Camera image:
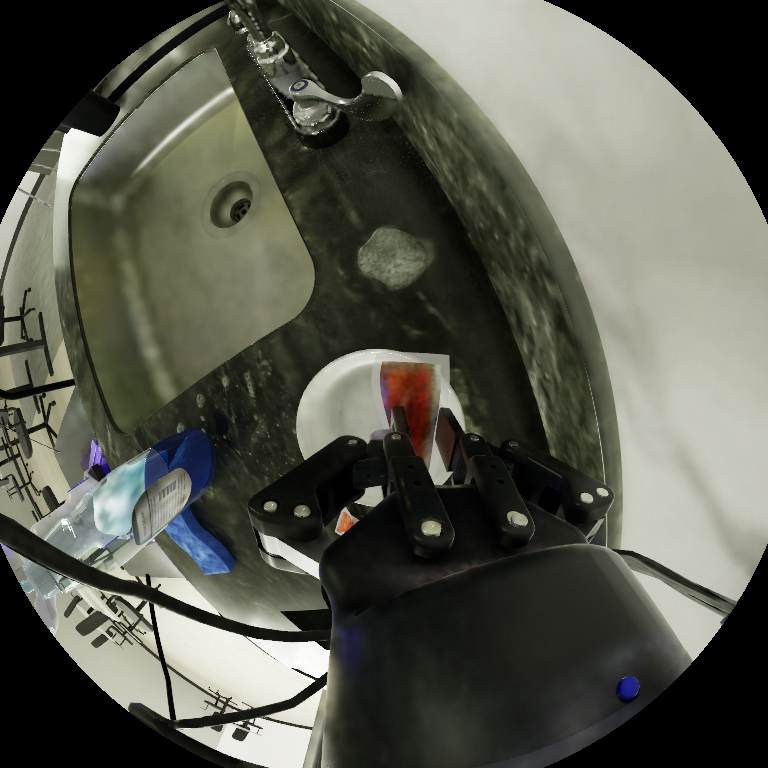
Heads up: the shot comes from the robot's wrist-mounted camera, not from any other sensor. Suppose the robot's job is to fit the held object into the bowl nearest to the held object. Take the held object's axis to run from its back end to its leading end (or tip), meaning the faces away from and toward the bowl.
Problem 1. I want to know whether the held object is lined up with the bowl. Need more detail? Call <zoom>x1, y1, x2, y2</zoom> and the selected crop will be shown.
<zoom>280, 220, 690, 630</zoom>
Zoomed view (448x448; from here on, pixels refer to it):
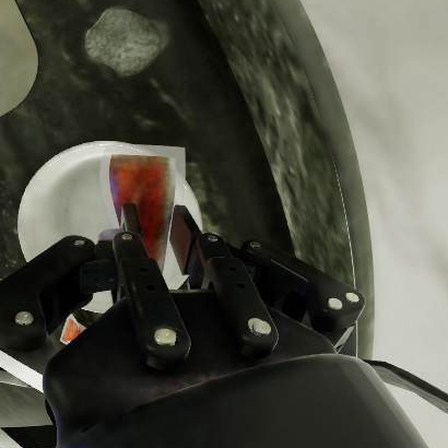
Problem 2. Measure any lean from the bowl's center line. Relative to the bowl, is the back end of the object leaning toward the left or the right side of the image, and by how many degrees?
Toward the right side, 6 degrees
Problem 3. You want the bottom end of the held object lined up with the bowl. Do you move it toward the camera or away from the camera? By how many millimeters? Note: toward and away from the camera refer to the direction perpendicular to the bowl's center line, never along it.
14.5 mm away
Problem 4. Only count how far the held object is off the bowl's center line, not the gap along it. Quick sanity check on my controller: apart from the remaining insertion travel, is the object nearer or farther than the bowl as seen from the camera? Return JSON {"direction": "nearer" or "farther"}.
{"direction": "nearer"}
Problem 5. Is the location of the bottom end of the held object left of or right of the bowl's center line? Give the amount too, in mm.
15.4 mm right
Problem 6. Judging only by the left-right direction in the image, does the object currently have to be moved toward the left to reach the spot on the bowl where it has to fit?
Yes
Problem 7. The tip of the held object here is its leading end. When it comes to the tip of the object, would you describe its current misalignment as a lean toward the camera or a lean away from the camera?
Away
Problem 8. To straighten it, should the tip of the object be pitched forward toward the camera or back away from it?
The tip should be pitched forward toward the camera.
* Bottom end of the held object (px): x=135, y=228
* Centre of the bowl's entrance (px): x=107, y=237
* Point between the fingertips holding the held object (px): x=151, y=220
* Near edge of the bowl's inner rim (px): x=122, y=146
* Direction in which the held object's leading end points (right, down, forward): [-0.03, -0.12, 0.99]
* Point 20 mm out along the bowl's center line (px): x=103, y=250
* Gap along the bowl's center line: 14.5 mm
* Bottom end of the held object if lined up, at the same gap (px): x=104, y=246
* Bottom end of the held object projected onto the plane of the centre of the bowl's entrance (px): x=136, y=219
